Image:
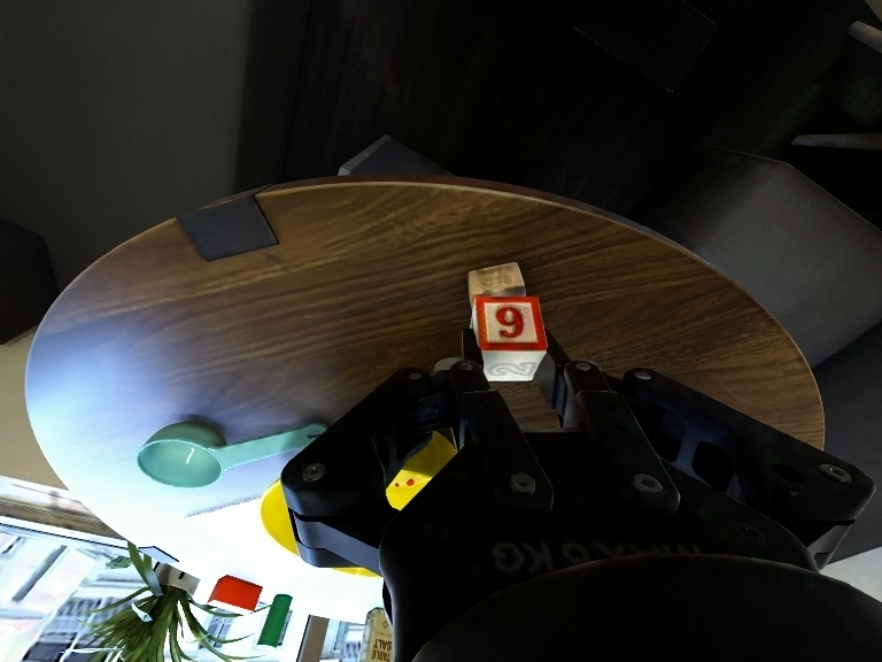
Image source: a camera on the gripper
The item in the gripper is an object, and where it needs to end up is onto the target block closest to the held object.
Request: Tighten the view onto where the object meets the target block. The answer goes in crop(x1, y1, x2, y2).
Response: crop(430, 230, 580, 380)
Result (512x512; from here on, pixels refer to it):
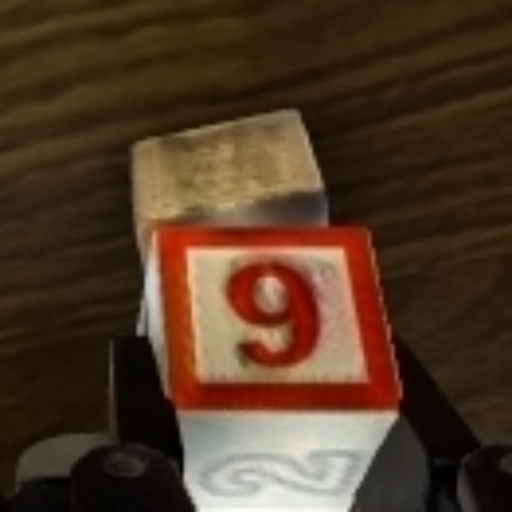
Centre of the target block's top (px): [241, 285]
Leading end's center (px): [243, 287]
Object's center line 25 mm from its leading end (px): [260, 438]
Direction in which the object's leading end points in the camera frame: [0.00, -0.84, 0.54]
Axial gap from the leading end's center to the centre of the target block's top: 7.0 mm
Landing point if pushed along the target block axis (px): [238, 262]
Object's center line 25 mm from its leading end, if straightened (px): [262, 393]
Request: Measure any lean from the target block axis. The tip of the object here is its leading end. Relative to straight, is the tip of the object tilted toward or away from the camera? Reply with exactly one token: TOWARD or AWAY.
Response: TOWARD
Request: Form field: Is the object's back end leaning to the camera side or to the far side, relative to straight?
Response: The back end leans 21° to the far side.
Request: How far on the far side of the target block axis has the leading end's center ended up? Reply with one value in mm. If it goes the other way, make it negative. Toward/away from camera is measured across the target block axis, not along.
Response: -4.2
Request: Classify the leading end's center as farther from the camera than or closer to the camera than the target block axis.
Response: Closer
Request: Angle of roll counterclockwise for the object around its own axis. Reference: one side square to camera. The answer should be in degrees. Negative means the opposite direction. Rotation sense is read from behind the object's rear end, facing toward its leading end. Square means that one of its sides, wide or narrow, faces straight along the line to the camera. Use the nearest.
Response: -13
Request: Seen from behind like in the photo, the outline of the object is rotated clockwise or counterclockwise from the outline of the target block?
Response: clockwise
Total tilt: 21°
